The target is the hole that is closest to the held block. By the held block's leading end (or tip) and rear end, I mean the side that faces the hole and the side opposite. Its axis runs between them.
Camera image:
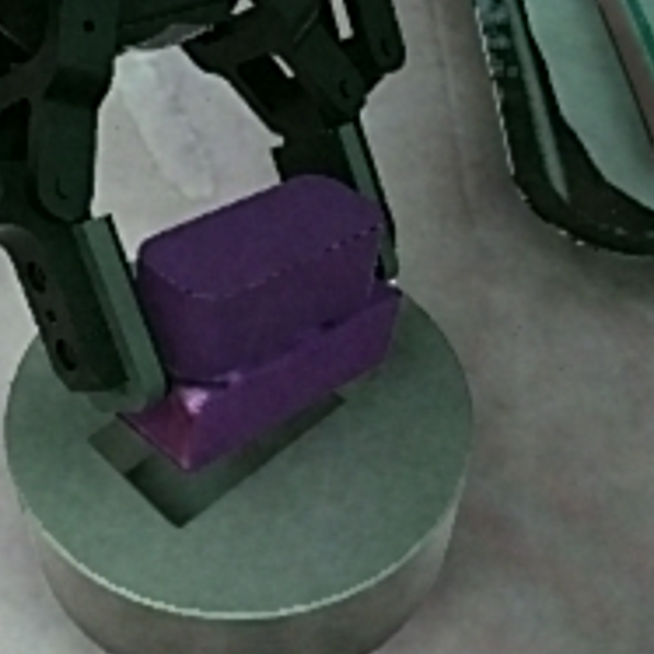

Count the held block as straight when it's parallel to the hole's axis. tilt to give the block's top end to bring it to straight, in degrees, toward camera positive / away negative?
+12°
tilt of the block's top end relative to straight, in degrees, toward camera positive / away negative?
-12°
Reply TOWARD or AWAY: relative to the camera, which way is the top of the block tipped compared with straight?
AWAY
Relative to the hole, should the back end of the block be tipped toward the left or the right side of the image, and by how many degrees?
Toward the left side, 7 degrees
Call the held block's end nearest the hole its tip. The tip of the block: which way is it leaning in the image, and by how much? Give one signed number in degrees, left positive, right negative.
7°
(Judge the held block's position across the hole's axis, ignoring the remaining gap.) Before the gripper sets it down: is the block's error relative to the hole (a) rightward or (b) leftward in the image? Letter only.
a
